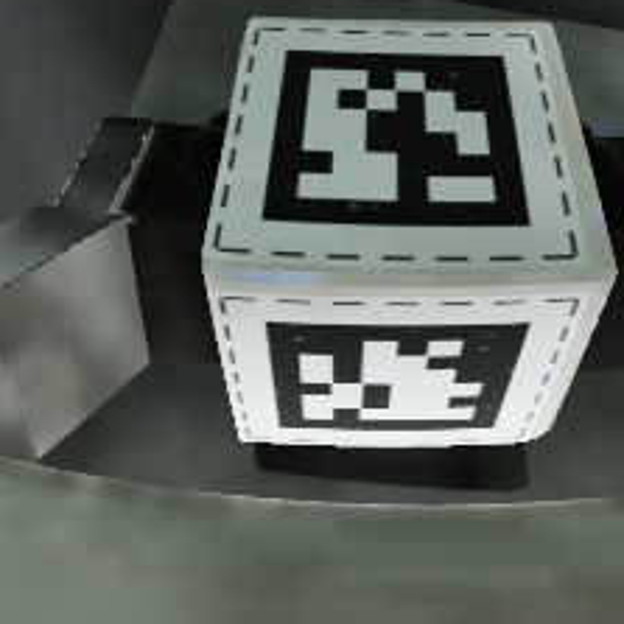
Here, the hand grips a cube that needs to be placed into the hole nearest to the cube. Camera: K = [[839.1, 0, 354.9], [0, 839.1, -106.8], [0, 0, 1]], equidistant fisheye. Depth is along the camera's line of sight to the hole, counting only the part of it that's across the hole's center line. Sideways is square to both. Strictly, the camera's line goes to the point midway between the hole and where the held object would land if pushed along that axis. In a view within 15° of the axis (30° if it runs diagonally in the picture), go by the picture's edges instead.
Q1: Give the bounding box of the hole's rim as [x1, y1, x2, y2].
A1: [252, 252, 529, 492]
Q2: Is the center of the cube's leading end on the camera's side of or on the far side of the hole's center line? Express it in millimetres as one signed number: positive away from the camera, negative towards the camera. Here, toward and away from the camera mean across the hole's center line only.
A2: -4.5
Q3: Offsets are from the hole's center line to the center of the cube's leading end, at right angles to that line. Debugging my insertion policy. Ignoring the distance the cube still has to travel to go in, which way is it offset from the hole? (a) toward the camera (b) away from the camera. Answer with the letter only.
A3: a
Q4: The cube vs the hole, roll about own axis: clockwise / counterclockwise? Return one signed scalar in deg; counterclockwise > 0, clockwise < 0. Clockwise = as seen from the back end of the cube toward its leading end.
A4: +2
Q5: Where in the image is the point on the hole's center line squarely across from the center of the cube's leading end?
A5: [428, 302]
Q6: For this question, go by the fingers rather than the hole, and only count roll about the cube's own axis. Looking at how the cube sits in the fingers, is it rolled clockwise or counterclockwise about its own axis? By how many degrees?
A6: counterclockwise, 1°
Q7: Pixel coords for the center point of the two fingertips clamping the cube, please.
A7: [398, 186]
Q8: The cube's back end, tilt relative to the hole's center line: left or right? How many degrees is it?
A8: left, 9°
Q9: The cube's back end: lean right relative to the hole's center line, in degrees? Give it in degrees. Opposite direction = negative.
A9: -9
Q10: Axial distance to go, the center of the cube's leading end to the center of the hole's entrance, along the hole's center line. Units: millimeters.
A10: 15.2 mm
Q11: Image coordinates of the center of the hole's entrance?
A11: [395, 369]
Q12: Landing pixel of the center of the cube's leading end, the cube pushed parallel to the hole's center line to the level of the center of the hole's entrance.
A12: [361, 388]
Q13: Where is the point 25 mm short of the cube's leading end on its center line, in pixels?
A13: [404, 167]
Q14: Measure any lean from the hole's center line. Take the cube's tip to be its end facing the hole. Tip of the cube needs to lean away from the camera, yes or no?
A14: No
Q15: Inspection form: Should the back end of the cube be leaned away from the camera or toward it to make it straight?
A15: The back end should be leaned 6° away from the camera.
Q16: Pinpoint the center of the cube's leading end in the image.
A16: [390, 321]
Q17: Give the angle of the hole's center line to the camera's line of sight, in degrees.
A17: 33°
